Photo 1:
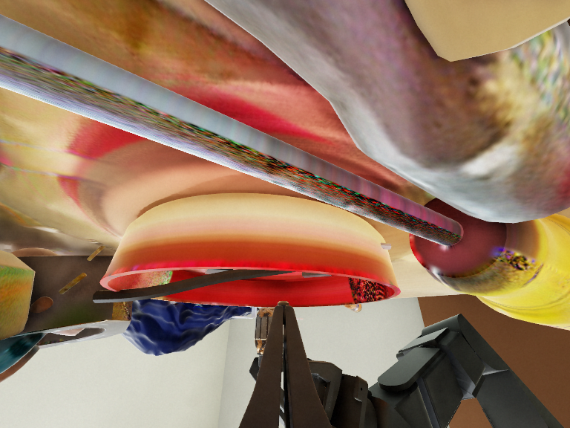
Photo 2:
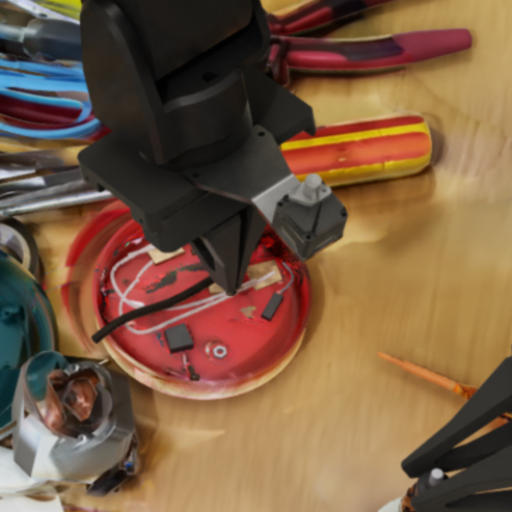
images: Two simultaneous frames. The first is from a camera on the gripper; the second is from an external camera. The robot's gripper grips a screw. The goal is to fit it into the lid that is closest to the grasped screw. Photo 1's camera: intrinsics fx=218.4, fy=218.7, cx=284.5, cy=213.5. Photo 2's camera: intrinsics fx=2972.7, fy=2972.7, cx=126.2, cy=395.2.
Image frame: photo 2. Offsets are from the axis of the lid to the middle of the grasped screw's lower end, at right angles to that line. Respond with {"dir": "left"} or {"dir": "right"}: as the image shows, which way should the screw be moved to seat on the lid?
{"dir": "left"}
